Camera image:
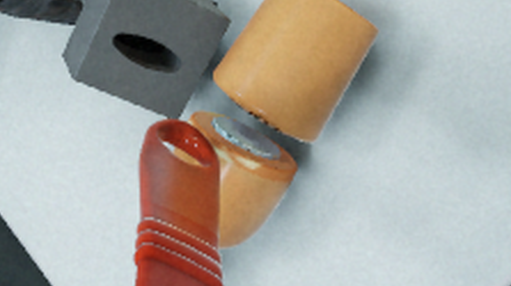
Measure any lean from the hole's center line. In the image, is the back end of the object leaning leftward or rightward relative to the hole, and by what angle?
Leftward, 14°
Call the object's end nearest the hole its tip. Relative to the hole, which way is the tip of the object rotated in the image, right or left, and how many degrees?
Right, 14 degrees
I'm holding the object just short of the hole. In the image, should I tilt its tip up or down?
Up
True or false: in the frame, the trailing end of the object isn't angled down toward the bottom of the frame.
True
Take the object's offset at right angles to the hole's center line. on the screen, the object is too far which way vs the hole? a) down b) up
a
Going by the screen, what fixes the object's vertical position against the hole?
Bring it higher
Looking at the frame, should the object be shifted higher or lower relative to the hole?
Higher
